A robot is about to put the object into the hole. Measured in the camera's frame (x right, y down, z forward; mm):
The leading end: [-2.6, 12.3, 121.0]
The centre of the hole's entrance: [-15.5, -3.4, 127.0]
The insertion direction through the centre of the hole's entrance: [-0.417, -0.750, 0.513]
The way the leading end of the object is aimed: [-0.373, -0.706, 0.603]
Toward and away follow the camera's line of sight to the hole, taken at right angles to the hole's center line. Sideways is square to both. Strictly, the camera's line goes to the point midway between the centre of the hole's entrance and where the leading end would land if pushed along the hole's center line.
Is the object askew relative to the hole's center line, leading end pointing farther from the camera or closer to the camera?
Farther
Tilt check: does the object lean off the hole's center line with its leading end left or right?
Right
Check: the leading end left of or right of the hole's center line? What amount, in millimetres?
4.1 mm right
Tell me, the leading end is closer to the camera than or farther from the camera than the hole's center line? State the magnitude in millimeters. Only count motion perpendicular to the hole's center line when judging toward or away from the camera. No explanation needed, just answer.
4.7 mm farther
